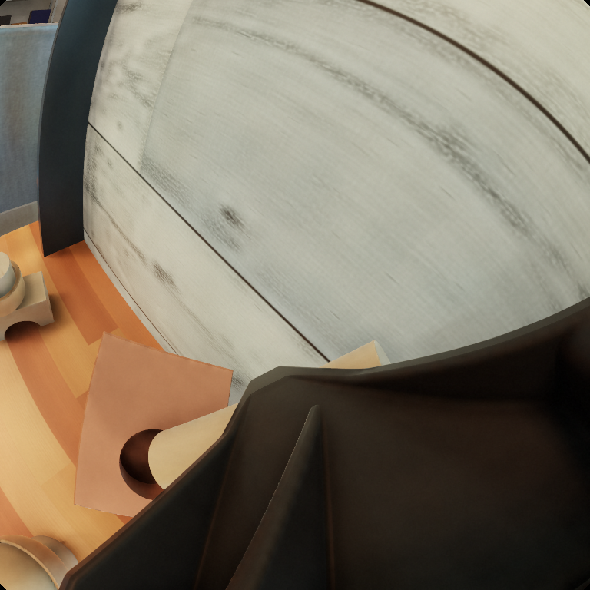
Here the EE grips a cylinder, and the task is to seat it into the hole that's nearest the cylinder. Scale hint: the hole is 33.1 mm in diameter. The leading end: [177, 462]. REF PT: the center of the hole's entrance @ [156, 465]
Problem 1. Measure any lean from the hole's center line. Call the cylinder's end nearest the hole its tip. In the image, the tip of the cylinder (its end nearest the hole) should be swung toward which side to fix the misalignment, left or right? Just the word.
right
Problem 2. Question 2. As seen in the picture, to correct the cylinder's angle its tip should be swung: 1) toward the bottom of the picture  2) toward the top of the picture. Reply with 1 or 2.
2
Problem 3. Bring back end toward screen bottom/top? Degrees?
Toward screen bottom, 19°
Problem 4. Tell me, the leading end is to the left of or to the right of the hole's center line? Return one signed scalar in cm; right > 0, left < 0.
+0.73
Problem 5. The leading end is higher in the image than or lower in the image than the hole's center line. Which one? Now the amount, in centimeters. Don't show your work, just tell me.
higher, 0.39 cm
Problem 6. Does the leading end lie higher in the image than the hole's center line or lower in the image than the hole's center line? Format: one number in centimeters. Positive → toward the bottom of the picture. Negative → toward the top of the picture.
-0.39
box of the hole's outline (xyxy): [119, 429, 193, 500]
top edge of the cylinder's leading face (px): [170, 429]
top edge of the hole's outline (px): [157, 429]
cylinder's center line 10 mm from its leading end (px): [192, 459]
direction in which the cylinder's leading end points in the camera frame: [-0.84, 0.48, 0.27]
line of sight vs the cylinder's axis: 39°
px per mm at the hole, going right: 2.3
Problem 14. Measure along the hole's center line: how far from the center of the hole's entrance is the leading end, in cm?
Can't tell exactly when looking along the axis: roughly 0.60 to 2.10 cm. A look from the side would help.
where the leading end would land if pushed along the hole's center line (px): [173, 458]
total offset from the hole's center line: 0.83 cm
